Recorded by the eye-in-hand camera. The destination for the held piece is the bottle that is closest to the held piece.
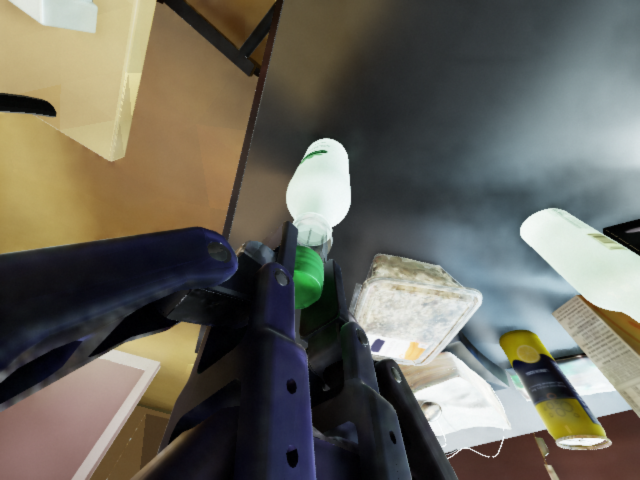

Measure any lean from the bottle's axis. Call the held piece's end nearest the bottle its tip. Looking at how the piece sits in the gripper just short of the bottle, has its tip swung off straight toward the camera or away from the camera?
Its tip has swung 3° away from the camera.

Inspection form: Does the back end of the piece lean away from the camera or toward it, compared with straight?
The back end leans 3° toward the camera.

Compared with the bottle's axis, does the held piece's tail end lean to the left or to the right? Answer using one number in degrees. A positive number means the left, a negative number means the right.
-4

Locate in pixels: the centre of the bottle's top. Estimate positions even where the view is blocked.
[305, 260]

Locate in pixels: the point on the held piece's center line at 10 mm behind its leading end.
[295, 279]

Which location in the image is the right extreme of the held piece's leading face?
[322, 269]

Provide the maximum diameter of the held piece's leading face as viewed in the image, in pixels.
52 px

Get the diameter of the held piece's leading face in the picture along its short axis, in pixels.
39 px

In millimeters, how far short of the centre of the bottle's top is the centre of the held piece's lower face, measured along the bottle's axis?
4.1 mm

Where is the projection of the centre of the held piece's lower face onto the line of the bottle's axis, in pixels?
[304, 265]

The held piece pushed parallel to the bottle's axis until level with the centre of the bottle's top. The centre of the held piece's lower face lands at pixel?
[298, 259]

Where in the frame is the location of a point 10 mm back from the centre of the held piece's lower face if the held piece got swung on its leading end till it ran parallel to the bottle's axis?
[293, 279]
